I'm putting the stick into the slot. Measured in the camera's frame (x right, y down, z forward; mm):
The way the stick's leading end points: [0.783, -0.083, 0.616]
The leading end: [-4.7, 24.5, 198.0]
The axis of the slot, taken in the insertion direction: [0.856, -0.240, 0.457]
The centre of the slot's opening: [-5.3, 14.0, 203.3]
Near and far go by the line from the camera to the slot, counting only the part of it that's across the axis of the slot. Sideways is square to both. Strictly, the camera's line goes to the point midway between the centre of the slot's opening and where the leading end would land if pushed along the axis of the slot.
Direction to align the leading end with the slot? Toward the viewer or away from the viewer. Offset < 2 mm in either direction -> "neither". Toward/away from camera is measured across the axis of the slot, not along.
Away
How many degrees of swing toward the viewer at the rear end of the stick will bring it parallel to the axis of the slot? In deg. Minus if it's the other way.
-12
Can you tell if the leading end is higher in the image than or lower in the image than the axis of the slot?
Lower
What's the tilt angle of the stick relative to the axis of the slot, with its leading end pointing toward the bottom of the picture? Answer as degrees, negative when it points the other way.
+6
